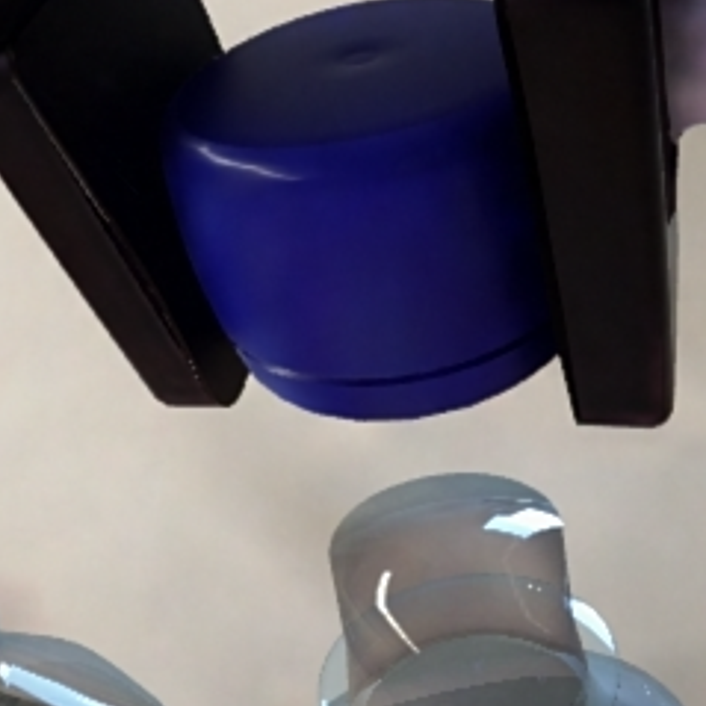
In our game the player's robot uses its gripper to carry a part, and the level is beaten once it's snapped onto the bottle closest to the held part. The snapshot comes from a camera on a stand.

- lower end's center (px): [413, 303]
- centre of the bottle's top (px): [444, 534]
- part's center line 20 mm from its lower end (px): [364, 79]
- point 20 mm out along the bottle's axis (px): [414, 346]
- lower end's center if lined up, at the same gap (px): [405, 293]
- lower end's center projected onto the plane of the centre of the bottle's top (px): [452, 550]
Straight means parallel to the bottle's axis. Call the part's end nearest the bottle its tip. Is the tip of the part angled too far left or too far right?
Too far right
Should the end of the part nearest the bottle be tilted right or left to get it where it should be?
left
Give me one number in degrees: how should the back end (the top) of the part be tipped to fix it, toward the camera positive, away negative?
-15°
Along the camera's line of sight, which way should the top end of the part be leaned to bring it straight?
Away from the camera
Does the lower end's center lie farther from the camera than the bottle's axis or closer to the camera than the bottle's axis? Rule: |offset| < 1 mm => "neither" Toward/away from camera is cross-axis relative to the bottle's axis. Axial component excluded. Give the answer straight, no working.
closer
